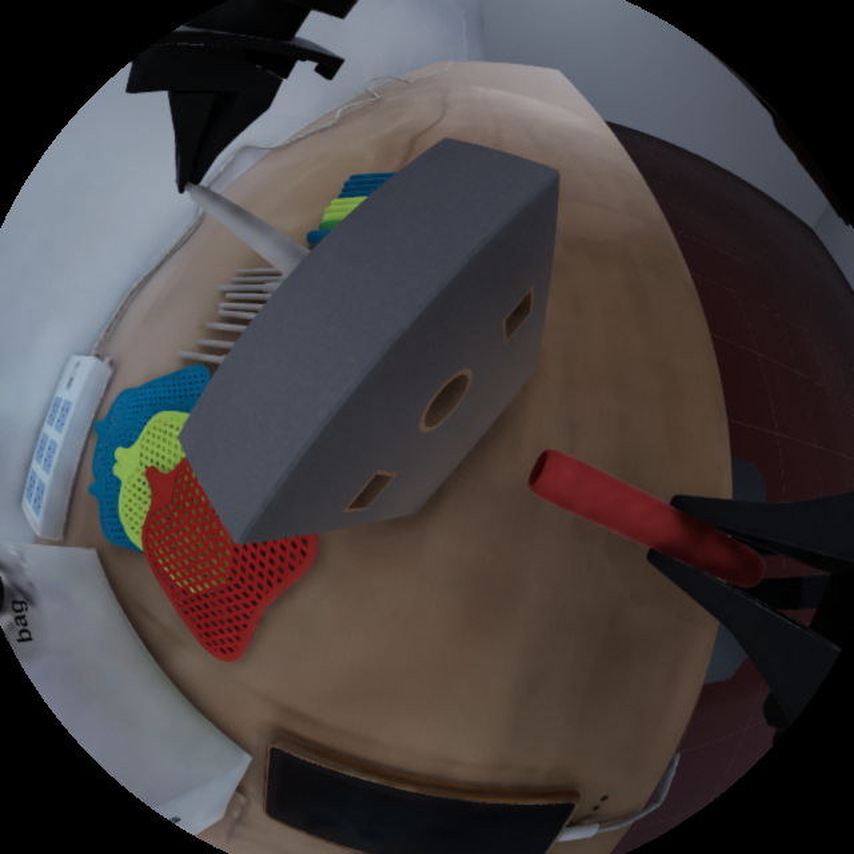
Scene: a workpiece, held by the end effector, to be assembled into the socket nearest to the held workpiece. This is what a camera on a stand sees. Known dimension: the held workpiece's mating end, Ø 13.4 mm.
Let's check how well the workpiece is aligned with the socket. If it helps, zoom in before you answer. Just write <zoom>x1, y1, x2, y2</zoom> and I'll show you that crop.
<zoom>330, 330, 640, 640</zoom>
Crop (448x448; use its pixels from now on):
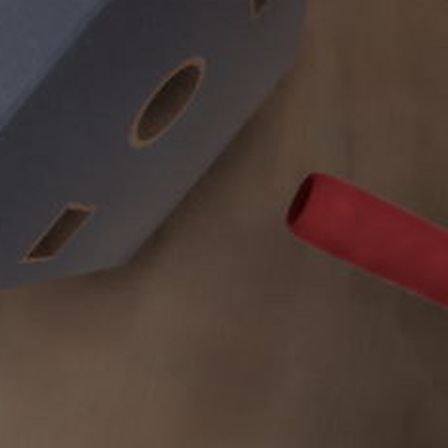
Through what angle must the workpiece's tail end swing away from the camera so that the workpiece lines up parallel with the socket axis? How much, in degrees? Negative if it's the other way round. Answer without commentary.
-12
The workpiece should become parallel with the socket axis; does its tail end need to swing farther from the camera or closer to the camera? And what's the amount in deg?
12° closer
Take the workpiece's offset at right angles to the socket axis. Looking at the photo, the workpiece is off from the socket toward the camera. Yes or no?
No
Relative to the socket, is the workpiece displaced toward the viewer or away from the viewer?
Away from the viewer
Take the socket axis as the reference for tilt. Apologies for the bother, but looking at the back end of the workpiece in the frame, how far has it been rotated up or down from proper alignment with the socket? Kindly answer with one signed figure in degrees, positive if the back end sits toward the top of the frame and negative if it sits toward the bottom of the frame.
+14°
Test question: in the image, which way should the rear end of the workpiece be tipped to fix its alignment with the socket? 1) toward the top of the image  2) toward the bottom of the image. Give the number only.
2
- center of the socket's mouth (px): [169, 103]
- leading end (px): [299, 200]
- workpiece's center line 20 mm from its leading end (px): [391, 243]
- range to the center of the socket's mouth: 8.1 cm
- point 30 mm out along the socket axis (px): [306, 215]
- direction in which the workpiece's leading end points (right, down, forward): [-0.90, -0.42, 0.13]
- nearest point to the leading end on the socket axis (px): [296, 206]
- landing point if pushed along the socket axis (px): [181, 104]
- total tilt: 19°
